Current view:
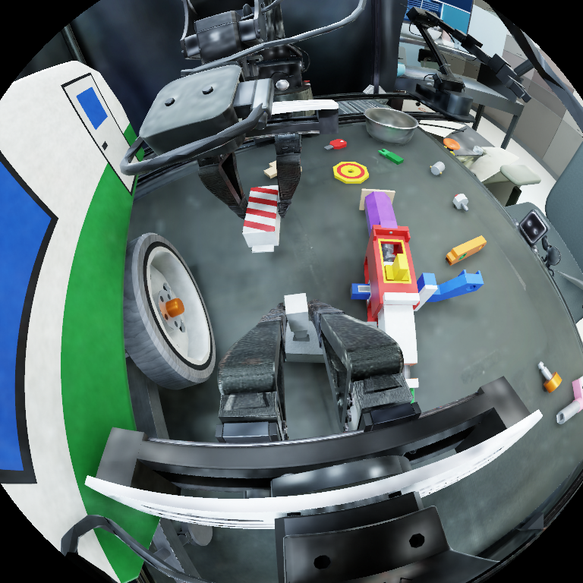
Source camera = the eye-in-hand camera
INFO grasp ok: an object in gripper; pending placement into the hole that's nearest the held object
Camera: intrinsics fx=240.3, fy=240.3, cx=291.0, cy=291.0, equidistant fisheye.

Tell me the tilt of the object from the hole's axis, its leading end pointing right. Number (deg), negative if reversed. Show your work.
Leading end at x=301, y=335
50 mm back along its center line: x=297, y=313
If it were straight, that would be at x=295, y=314
The difference has a component of 2.0 px right
At about 1.57 px/mm, that's 2.0 / 1.57 = 1.3 mm
Its top leans asin(1.3 / 50) = 1° that way, so its leading end points left
Answer: -1

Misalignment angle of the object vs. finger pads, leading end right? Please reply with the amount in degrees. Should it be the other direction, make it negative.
4

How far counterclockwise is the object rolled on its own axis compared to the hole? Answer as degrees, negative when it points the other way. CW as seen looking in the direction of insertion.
10

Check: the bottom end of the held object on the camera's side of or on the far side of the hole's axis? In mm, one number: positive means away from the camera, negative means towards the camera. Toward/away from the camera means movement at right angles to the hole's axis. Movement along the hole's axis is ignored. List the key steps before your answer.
Leading end at x=301, y=335, hole at x=301, y=337
Gap along the axis ≈ 12.9 mm
Pushed straight in, it lands at x=302, y=339
Its miss has a component of 2.0 px towards the camera
Scale that way ≈ 1.09 px/mm
Offset = 2.0 / 1.09 = 1.8 mm
Answer: -1.8

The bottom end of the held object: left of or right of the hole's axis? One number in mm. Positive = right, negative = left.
0.3

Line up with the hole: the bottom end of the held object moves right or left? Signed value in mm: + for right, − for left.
-0.3
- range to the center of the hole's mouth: 21.3 cm
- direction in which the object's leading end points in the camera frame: [0.08, 0.45, 0.89]
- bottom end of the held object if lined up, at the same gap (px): x=300, y=333
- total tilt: 1 degree
